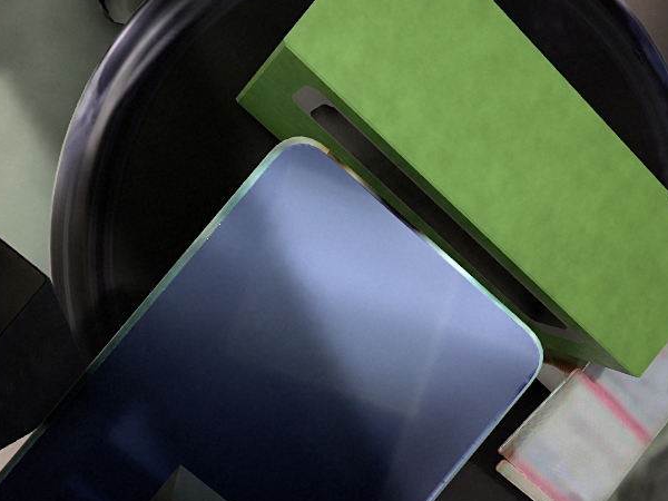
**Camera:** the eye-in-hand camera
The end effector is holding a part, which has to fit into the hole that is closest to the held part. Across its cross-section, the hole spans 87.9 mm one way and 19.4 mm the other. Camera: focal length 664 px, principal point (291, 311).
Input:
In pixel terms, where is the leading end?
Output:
(425, 240)
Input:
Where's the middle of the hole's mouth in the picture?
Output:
(441, 223)
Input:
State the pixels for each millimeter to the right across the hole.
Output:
3.8
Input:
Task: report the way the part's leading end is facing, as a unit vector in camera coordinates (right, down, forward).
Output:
[0.64, -0.77, 0.02]
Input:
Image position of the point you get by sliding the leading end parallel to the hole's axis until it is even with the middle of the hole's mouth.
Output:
(449, 210)
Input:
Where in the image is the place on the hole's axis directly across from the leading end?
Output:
(419, 251)
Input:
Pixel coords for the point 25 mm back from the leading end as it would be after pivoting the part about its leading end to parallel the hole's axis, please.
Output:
(360, 321)
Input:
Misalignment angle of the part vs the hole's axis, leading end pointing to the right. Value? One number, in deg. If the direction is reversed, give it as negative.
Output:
+1.2
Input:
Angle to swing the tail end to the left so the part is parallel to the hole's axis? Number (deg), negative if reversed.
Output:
-1.2
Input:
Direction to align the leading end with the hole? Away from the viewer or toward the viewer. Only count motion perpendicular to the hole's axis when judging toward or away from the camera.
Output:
away
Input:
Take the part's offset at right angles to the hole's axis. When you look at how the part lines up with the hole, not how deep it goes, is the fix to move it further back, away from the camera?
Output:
Yes
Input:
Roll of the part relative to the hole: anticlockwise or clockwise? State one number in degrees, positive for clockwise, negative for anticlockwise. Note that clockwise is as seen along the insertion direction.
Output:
-8.0
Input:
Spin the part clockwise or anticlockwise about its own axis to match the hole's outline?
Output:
clockwise
